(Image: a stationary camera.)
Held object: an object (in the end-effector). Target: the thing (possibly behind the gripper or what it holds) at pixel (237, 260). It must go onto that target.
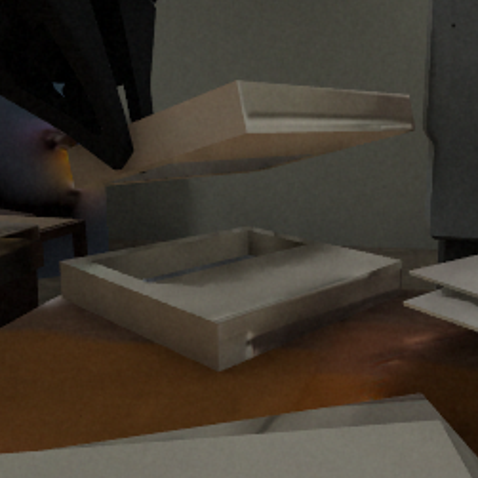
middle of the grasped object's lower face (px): x=254, y=157
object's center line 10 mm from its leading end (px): x=250, y=138
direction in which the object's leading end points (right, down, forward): [0.19, 0.98, 0.03]
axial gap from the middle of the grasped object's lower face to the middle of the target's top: 51.5 mm
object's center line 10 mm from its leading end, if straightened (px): x=254, y=137

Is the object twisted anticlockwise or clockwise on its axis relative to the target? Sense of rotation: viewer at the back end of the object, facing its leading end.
anticlockwise

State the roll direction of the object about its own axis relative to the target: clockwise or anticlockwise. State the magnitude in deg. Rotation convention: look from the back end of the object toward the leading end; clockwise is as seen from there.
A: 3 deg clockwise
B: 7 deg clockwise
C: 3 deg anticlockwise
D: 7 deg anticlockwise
C

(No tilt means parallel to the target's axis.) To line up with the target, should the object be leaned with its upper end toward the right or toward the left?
Its upper end should be leaned toward the right.

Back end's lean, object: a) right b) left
b

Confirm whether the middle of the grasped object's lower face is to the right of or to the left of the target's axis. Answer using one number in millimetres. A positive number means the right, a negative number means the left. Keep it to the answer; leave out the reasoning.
+8.6

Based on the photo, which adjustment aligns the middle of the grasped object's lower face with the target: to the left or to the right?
left

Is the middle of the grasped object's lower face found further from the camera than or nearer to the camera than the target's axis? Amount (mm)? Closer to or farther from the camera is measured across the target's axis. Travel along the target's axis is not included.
Hard to tell from this view: probably between 6.0 mm nearer and 10.0 mm further. I'd look again from closer, or from another side.

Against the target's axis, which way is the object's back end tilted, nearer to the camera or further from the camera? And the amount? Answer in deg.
12 deg further

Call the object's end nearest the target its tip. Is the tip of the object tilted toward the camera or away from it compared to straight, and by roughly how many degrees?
Toward the camera, 12°
